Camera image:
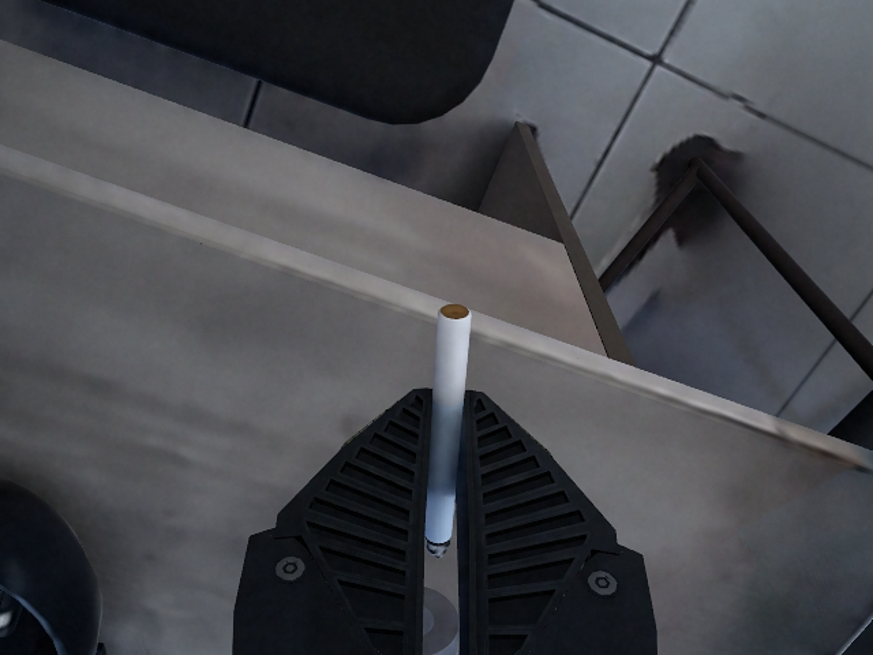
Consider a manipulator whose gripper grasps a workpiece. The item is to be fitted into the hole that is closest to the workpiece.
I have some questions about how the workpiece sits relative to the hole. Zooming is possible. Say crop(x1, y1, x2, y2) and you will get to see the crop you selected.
crop(290, 390, 550, 650)
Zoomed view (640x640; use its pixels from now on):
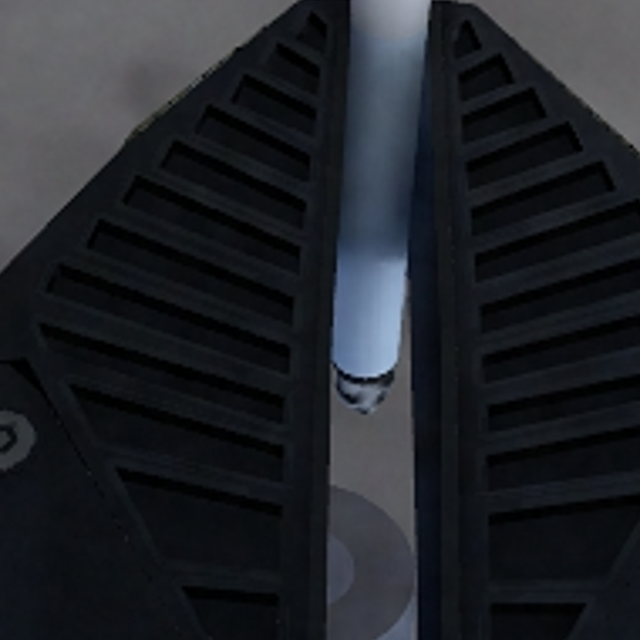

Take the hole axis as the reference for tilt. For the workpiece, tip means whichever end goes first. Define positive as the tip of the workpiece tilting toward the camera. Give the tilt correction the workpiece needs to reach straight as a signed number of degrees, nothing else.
6.5

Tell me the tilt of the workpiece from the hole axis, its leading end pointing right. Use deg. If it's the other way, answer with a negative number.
1.1

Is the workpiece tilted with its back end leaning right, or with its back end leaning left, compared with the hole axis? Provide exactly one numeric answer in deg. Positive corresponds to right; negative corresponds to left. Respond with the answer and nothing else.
-1.1

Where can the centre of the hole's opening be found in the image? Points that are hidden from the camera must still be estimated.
(305, 565)

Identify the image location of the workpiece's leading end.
(360, 401)

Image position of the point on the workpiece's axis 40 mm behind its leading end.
(383, 93)

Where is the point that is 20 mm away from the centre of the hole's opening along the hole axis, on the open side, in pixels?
(318, 422)

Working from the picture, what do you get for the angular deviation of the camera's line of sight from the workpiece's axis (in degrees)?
40.3 degrees

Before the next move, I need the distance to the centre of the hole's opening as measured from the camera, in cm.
21.1 cm

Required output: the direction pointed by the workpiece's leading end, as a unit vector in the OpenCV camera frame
[-0.05, 0.83, 0.55]

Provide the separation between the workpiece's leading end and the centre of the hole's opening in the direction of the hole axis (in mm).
23.0 mm

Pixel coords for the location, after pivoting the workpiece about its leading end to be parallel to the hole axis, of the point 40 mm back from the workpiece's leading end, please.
(394, 63)

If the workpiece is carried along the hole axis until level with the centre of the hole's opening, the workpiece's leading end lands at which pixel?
(343, 567)

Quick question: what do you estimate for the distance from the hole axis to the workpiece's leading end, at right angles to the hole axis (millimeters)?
4.0 mm
